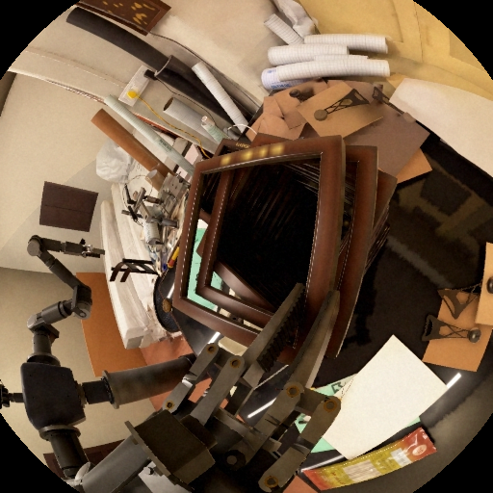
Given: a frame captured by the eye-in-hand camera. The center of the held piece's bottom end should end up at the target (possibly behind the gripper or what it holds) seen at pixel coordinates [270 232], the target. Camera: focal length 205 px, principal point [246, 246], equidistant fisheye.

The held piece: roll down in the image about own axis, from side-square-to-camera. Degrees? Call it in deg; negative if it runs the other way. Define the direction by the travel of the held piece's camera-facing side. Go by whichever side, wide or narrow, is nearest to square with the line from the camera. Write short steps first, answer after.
Across its leading end, its midline runs from [231, 331] to [259, 154]
Square to the camera, that would run from [226, 329] to [265, 153]
So it's rolled about 5° up in the image
=> -5

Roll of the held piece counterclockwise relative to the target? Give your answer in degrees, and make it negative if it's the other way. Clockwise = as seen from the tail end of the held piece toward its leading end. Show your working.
Across its leading end, its midline runs from [231, 331] to [259, 154]
Matched to the target, that would run from [226, 329] to [265, 153]
So it's rolled about 4° counterclockwise
=> 4

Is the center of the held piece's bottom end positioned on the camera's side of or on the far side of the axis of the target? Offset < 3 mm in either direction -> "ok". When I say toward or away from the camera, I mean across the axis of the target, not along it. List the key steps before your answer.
Leading end at [245, 241], target at [270, 232]
Gap along the axis ≈ 9.3 mm
Pushed straight on, it lands at [251, 242]
Its miss has a component of 15.6 px away from the camera
Scale that way ≈ 0.86 px/mm
Offset = 15.6 / 0.86 = 18.1 mm
=> Far side

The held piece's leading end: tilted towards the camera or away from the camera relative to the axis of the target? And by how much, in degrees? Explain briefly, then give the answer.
Leading end at [245, 241]
10 mm back along its center line: [239, 239]
If it were straight, that would be at [239, 239]
The difference has a component of 0.0 px away from the camera
At about 0.84 px/mm, that's 0.0 / 0.84 = 0.0 mm
Its tail end leans asin(0.0 / 10) = 0° that way
=> 0°
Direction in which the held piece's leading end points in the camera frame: [0.61, 0.11, 0.79]
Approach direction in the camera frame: [0.60, 0.12, 0.79]
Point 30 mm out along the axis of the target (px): [251, 225]
